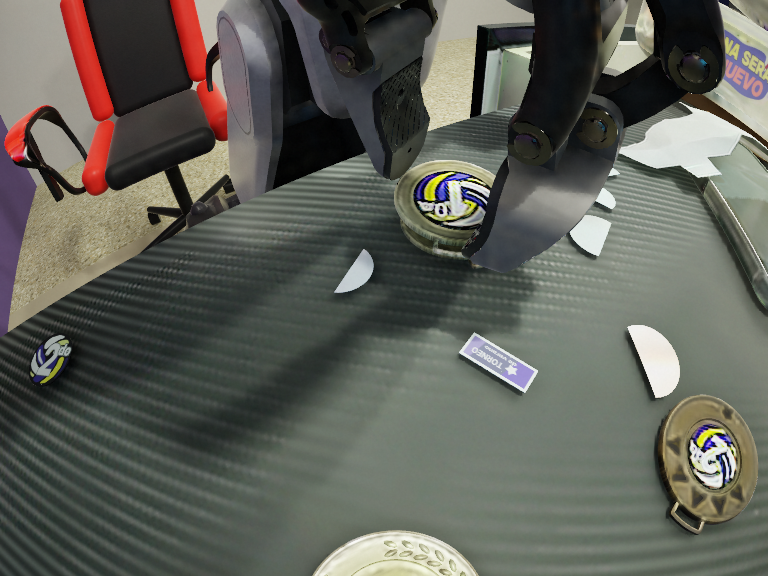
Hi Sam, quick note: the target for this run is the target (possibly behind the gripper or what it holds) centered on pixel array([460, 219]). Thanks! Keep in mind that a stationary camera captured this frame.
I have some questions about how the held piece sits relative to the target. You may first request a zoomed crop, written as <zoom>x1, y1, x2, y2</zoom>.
<zoom>290, 100, 560, 370</zoom>
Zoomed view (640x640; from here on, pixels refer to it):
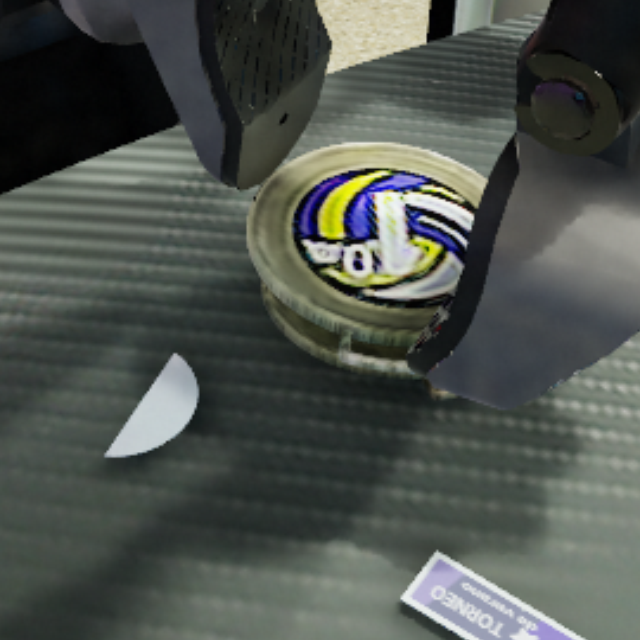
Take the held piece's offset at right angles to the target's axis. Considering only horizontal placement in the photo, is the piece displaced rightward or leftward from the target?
It's displaced leftward.
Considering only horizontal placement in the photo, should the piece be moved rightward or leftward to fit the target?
It should be moved rightward.
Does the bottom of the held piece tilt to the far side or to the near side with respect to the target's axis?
far side
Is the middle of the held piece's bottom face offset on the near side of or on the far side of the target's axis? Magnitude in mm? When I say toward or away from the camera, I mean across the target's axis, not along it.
5 mm to the near side
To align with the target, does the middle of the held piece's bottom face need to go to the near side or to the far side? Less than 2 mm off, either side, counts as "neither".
far side
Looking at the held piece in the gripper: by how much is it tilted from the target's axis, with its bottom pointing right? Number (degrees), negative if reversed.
-3.5
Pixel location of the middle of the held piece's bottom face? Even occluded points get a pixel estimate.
[392, 250]
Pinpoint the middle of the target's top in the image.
[404, 284]
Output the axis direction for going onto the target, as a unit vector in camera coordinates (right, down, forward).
[0.04, 0.65, 0.76]
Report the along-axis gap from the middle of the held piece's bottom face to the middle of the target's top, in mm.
10
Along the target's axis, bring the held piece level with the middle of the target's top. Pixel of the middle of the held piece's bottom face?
[387, 303]
